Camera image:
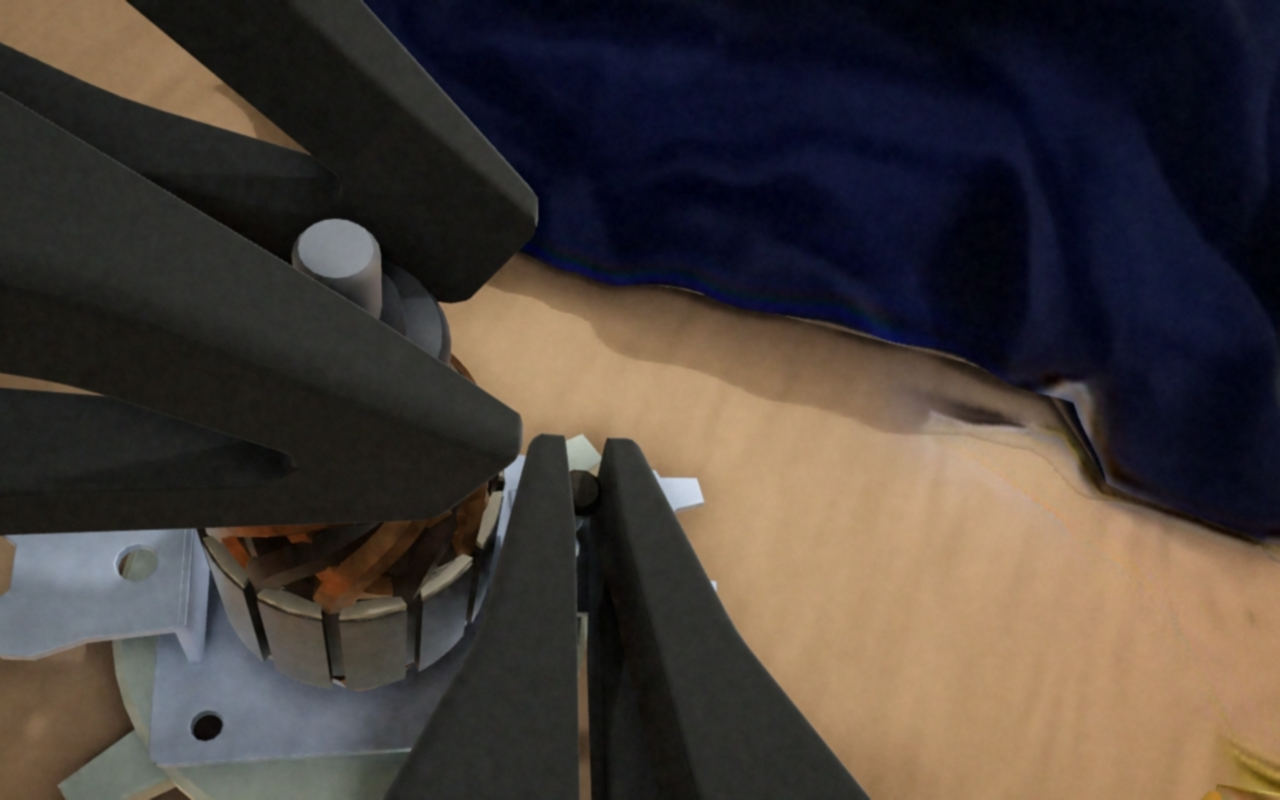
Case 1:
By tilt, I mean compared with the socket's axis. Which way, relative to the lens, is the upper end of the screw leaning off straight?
Toward the lens
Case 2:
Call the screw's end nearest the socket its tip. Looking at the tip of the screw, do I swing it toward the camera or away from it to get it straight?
Toward
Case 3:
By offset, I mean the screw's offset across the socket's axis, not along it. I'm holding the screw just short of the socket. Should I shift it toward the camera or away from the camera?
I should shift it toward the camera.
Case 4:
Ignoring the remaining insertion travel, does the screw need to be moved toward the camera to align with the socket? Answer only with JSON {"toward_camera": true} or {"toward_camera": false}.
{"toward_camera": true}
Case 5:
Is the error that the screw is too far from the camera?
Yes
